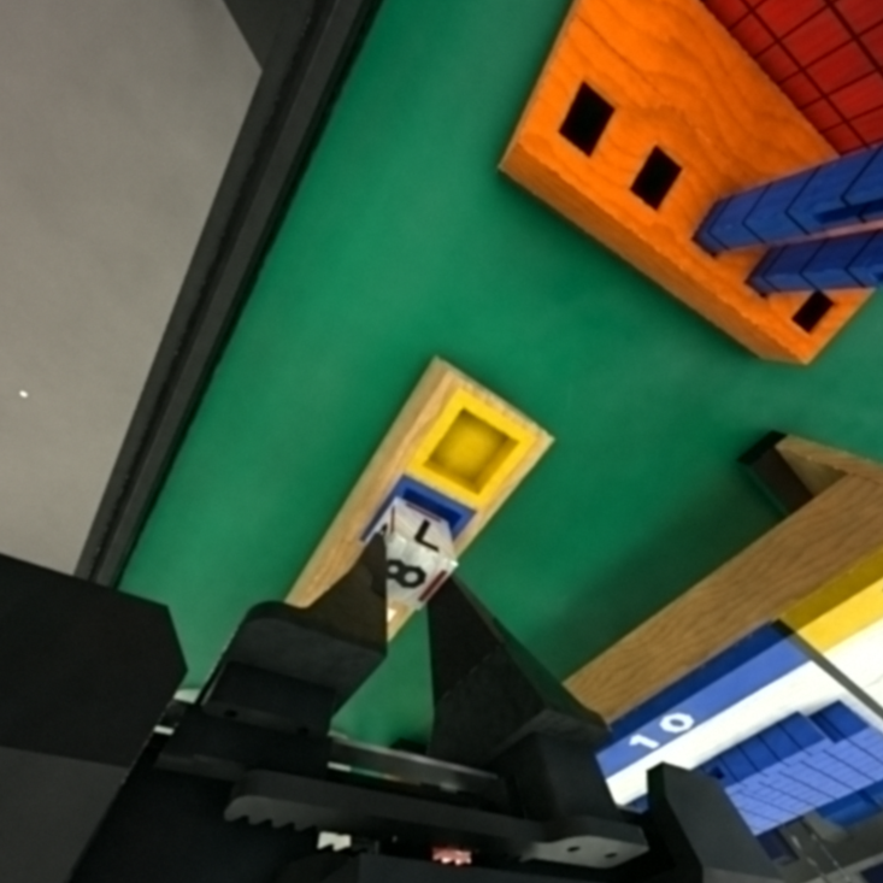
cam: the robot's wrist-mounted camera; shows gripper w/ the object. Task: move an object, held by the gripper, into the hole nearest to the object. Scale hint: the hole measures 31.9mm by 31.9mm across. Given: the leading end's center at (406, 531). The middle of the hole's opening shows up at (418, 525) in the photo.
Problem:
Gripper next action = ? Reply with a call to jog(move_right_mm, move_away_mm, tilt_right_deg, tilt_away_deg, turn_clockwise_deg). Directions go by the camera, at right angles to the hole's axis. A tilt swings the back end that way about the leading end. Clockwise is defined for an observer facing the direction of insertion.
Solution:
jog(5.8, -2.0, 1, 1, -1)

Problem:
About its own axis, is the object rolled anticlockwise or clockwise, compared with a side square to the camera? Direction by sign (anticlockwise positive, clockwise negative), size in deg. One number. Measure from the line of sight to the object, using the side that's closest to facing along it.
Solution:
-33
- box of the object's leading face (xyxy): [365, 495, 448, 562]
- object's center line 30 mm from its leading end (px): (408, 575)
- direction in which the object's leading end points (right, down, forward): [-0.08, -0.40, 0.91]

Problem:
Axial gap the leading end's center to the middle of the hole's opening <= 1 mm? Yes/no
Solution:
yes
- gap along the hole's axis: 1.0 mm
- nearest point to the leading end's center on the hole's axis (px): (418, 526)
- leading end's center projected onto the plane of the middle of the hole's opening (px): (406, 529)
